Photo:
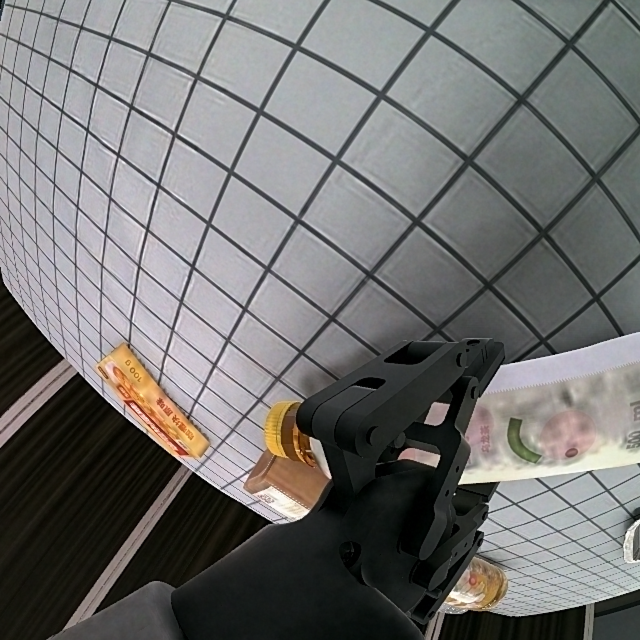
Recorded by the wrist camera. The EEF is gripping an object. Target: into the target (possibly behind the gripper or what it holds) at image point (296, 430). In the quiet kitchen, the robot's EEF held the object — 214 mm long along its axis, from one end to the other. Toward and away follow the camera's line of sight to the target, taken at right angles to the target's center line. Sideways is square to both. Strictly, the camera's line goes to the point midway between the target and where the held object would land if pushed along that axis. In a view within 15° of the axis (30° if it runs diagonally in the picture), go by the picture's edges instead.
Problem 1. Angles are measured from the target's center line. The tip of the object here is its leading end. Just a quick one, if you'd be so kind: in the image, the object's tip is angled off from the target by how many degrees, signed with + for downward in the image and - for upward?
+5°
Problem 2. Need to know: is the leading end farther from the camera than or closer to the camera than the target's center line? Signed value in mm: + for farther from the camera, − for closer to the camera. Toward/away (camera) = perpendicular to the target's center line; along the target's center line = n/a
-10.9
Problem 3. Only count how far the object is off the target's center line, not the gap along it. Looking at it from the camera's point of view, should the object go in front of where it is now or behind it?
behind
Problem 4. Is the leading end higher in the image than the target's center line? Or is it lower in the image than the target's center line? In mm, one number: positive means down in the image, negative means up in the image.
3.0
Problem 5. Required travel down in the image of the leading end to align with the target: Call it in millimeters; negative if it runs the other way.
-3.0
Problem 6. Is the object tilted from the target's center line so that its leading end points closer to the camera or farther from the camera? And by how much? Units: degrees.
4° farther
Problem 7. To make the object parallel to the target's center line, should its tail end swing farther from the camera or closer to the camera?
Farther
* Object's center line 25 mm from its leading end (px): (331, 434)
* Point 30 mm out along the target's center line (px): (337, 434)
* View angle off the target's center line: 59°
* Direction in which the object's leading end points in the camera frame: [-0.86, 0.17, 0.48]
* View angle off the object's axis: 55°
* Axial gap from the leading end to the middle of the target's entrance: 6.7 mm
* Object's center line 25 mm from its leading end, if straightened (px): (332, 438)
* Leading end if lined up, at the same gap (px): (305, 431)
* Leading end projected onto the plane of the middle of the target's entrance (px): (287, 433)
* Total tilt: 7°
